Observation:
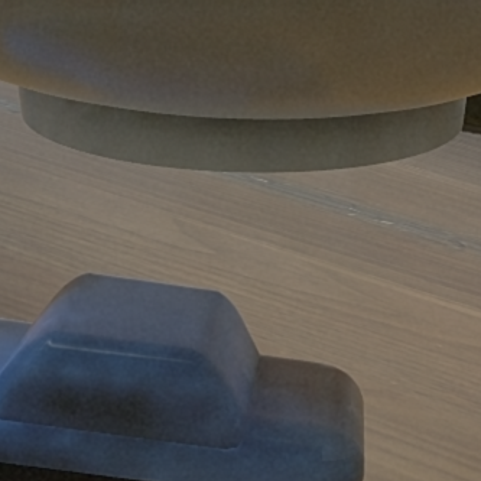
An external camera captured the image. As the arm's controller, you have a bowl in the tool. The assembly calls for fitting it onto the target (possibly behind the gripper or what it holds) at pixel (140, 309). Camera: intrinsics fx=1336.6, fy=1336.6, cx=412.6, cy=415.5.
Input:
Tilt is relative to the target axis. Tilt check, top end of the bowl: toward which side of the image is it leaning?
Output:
Left
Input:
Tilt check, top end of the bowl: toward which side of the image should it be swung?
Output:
Right
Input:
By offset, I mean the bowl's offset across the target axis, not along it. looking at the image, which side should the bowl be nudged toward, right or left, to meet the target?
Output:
left
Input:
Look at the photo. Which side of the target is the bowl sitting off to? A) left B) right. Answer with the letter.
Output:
B
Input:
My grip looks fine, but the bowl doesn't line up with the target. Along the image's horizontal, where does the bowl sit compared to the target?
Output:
To the right of it.
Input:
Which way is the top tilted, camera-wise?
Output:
Toward the camera.
